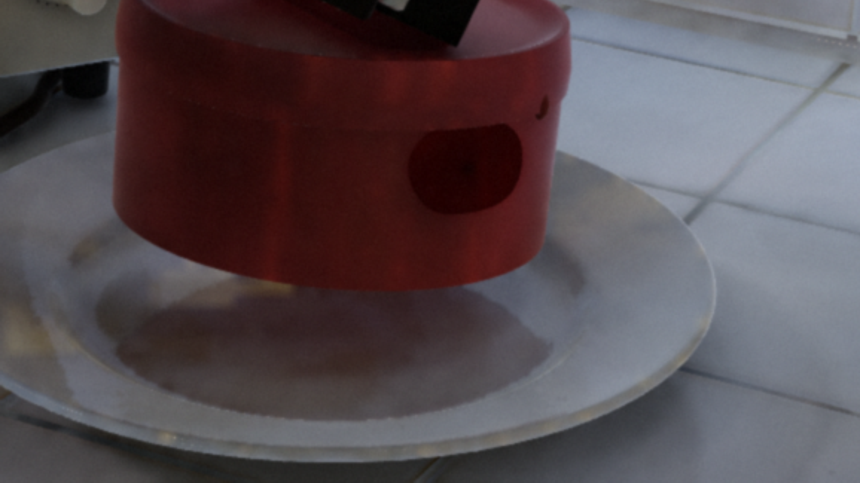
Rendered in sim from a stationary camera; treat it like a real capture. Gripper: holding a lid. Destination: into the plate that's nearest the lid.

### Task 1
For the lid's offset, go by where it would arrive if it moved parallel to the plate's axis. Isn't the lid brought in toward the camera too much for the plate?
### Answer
No
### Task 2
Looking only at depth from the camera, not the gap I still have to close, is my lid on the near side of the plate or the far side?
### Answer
It's on the far side.
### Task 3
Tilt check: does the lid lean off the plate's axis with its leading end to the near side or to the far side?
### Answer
near side
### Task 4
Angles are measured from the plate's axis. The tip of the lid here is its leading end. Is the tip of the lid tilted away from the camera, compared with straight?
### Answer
No
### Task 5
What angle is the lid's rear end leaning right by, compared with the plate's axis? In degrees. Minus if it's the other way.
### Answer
3
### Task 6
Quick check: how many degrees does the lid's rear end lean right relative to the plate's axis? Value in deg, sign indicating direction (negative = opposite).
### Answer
3
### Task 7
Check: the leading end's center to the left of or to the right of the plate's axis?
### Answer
right
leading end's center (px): (331, 213)
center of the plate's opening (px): (322, 258)
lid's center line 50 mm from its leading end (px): (347, 37)
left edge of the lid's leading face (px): (112, 194)
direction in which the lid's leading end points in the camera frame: [-0.12, 0.95, 0.30]
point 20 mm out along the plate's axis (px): (324, 190)
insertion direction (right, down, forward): [-0.06, 0.92, 0.39]
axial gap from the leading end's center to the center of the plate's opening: 7.4 mm
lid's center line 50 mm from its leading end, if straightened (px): (336, 42)
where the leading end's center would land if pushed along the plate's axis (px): (330, 237)
